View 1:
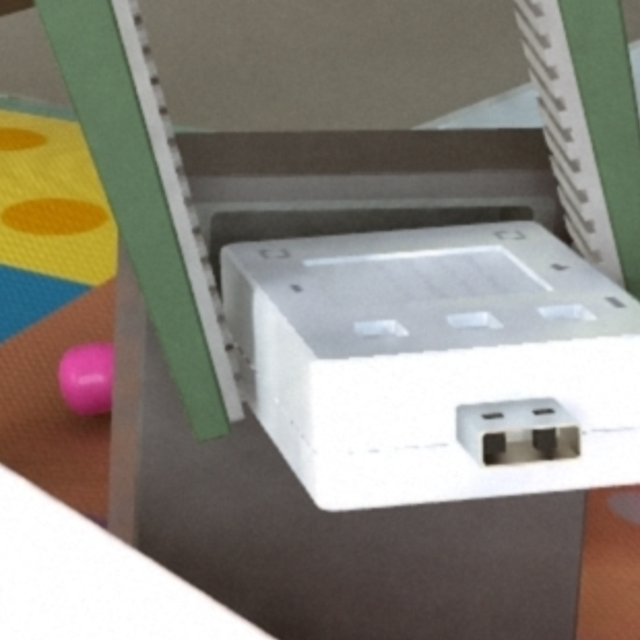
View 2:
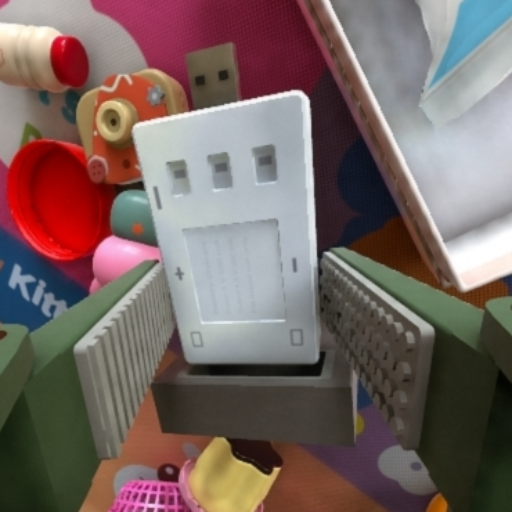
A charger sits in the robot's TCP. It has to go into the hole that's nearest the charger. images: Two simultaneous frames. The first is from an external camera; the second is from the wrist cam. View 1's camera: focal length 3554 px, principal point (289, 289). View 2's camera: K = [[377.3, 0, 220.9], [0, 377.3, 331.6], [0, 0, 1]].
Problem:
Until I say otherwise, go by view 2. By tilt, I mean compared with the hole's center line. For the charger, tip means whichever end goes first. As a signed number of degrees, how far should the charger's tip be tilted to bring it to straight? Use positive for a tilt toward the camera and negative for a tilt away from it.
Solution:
+7.7°
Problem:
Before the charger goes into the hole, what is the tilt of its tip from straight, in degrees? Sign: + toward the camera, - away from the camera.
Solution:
-7.7°
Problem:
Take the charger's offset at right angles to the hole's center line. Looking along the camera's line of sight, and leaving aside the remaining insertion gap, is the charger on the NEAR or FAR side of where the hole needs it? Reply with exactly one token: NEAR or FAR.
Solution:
FAR
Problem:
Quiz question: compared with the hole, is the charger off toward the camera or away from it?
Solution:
Away from it
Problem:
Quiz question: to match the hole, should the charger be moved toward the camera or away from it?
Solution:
Toward it
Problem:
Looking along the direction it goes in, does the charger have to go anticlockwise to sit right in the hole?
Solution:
No
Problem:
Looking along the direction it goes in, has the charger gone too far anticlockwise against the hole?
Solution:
Yes
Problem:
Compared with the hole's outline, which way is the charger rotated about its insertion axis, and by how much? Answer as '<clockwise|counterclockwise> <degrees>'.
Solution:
counterclockwise 4.0
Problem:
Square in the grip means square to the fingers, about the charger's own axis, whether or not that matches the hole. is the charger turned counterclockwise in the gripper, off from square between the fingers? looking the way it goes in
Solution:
no
